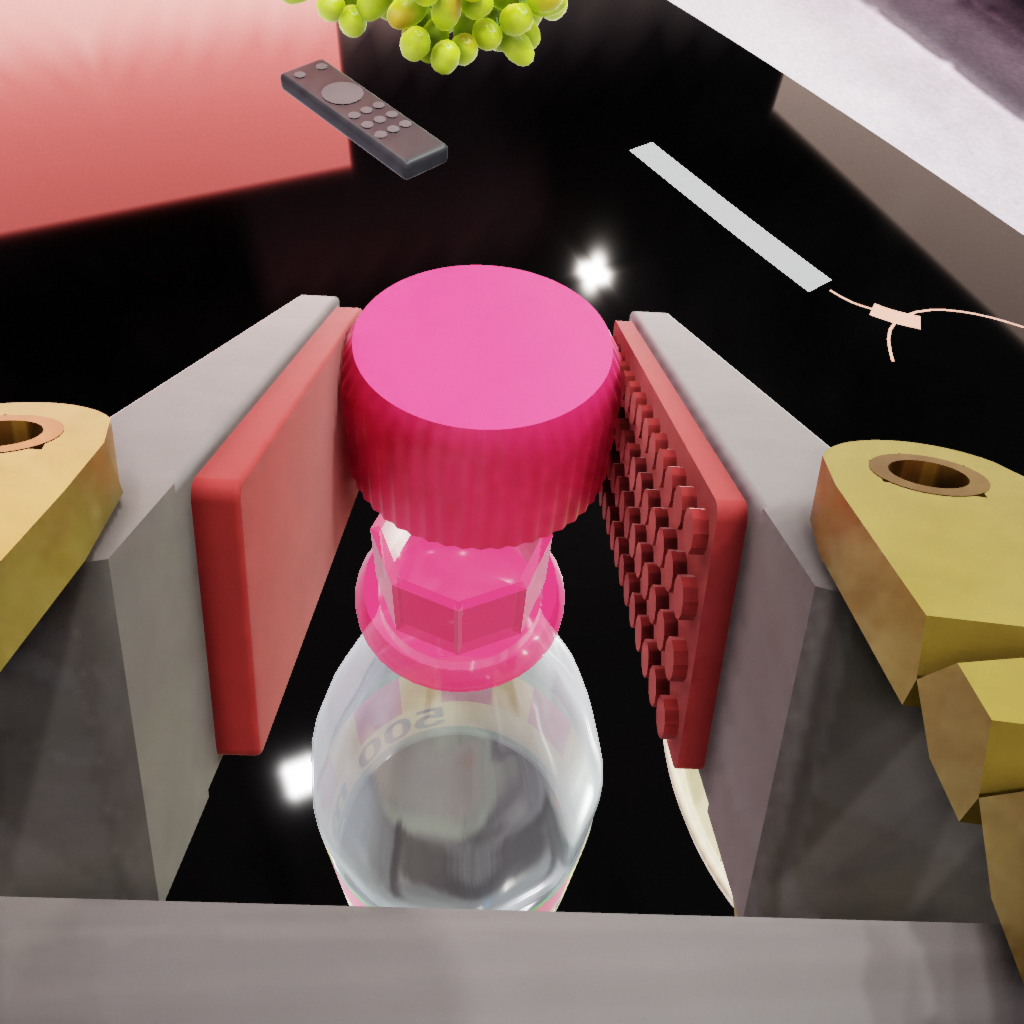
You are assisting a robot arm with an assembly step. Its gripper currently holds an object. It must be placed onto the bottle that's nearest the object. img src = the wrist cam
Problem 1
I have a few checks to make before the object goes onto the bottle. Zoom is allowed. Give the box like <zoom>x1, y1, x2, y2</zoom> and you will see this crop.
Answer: <zoom>270, 310, 790, 830</zoom>
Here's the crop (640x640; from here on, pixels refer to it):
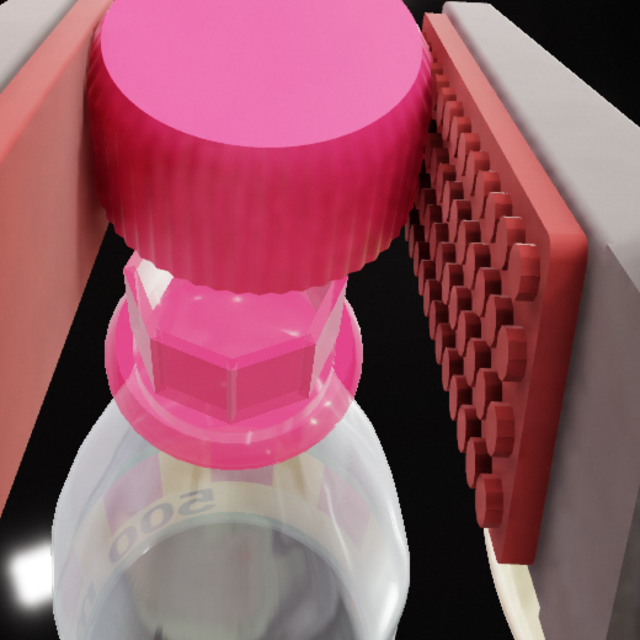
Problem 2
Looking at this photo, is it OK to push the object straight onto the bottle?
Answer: Not yet. Tilt the object's top 5° towards the camera, pivoting on its bottom. Shift the object 1.9 mm left and 2.6 mm away from the camera. Then guide it straight on.
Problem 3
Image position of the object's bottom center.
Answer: (257, 170)
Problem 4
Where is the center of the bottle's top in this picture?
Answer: (236, 272)
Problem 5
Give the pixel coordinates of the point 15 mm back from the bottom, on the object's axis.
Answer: (262, 45)
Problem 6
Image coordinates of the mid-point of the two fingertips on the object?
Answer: (260, 115)
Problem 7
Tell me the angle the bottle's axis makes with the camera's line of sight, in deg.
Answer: 35°
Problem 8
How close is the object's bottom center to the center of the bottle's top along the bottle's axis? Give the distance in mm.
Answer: 21.0 mm
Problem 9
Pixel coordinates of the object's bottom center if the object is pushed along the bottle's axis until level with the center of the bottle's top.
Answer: (252, 292)
